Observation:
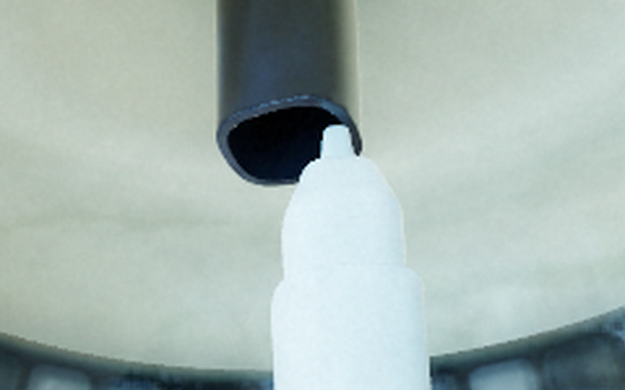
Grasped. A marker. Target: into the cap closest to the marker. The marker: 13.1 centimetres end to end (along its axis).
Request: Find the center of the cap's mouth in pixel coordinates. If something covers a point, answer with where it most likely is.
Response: (289, 144)

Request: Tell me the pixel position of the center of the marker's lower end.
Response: (335, 129)

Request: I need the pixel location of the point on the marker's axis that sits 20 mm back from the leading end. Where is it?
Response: (344, 266)

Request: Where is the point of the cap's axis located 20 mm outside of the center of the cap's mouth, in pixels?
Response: (294, 281)

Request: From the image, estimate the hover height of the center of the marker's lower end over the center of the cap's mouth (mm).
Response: 0.4 mm

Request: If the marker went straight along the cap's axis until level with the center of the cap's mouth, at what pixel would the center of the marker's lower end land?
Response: (335, 126)

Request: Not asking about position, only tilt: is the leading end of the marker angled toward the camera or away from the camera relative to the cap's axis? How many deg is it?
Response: away, 1°

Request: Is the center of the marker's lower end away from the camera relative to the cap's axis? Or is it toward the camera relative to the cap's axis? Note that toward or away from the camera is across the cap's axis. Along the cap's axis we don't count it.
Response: toward

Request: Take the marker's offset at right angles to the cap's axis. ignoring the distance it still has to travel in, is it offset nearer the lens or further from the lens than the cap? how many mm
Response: nearer the lens, 2.9 mm

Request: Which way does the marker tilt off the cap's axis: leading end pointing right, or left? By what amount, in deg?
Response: left, 1°

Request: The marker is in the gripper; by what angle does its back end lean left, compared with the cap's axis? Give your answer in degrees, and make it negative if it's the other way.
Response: -1
